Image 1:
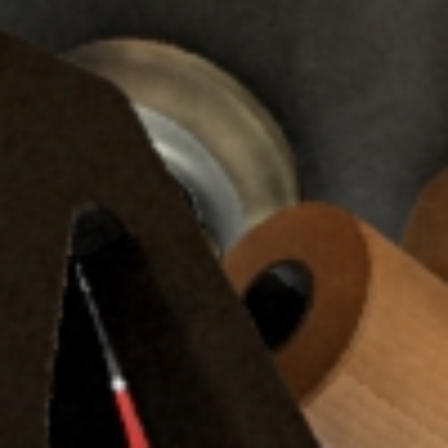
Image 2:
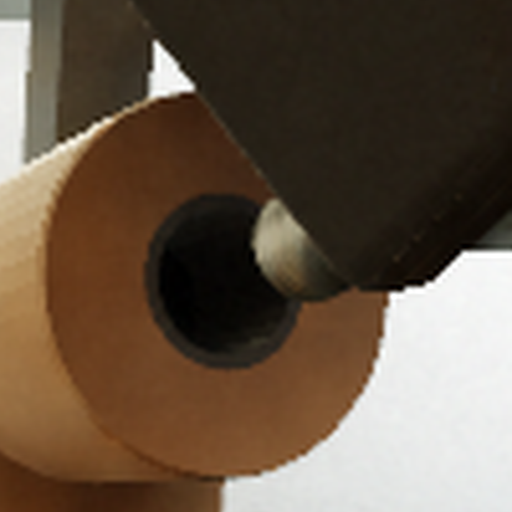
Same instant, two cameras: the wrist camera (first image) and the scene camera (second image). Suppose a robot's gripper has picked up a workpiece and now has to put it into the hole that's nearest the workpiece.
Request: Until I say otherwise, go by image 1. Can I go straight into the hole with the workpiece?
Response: No. Swing the workpiece's tail end 3° toward the top of the picture and 7° to the far side, pivoting on its leading end. Then guide it straight in.
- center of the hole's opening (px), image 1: [271, 307]
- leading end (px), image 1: [203, 262]
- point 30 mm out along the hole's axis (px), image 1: [21, 134]
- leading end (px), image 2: [297, 251]
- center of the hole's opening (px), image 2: [225, 281]
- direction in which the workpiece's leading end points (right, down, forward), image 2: [-0.58, 0.18, 0.80]
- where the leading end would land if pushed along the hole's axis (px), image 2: [221, 272]
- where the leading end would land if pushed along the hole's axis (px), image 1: [273, 311]
